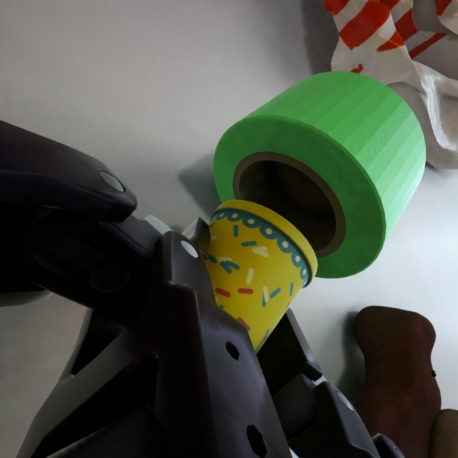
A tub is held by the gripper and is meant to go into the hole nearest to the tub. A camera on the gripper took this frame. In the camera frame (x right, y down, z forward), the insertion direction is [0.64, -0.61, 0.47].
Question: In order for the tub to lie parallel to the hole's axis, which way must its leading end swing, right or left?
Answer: Right
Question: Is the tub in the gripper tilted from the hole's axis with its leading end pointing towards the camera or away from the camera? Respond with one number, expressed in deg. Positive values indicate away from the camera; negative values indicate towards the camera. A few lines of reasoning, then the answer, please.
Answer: Leading end at [262, 243]
30 mm back along its center line: [220, 302]
If it were straight, that would be at [214, 296]
The difference has a component of 0.6 px away from the camera
At about 0.79 px/mm, that's 0.6 / 0.79 = 0.8 mm
Its back end leans asin(0.8 / 30) = 2° that way, so its leading end points towards the camera
So: -2
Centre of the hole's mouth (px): [282, 210]
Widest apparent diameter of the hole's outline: 113 px
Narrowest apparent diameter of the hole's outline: 72 px
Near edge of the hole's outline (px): [311, 177]
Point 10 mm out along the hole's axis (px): [269, 223]
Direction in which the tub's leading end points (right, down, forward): [0.57, -0.68, 0.46]
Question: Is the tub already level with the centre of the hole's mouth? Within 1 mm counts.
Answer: No
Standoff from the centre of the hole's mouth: 18.4 mm
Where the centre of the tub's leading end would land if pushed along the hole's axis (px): [286, 217]
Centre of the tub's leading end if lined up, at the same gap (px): [257, 235]
